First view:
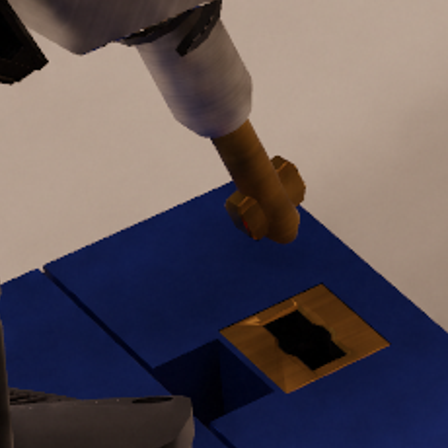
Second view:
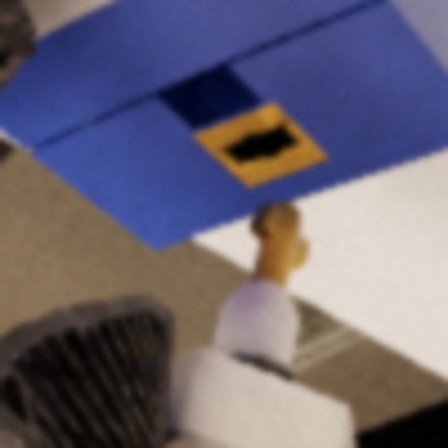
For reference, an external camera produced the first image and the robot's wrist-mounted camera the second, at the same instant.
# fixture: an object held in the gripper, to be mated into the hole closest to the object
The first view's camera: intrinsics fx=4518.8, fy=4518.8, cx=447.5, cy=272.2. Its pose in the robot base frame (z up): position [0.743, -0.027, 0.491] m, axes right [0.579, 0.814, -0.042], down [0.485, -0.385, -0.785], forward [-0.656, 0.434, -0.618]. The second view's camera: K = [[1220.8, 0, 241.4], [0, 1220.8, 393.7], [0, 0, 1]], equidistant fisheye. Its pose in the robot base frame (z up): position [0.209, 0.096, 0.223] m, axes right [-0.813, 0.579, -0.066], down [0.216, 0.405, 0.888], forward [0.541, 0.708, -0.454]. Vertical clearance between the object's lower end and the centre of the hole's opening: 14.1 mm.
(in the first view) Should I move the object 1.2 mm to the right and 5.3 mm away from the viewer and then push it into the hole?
No. That move goes the wrong way. Swing the object's back end 17.7 degrees to the right and 5.1 degrees away from the viewer, pivoting on its leading end. Shift the object 1.2 mm to the right and 5.3 mm toward the viewer. Then guide it straight in.
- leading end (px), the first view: (287, 237)
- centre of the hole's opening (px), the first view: (304, 337)
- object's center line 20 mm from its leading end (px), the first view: (235, 140)
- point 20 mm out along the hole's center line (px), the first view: (295, 226)
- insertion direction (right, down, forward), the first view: [0.04, 0.79, 0.62]
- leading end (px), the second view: (287, 207)
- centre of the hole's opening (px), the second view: (261, 147)
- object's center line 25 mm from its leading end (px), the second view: (264, 301)
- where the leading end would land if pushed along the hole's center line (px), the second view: (290, 143)
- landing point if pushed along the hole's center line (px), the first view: (294, 314)
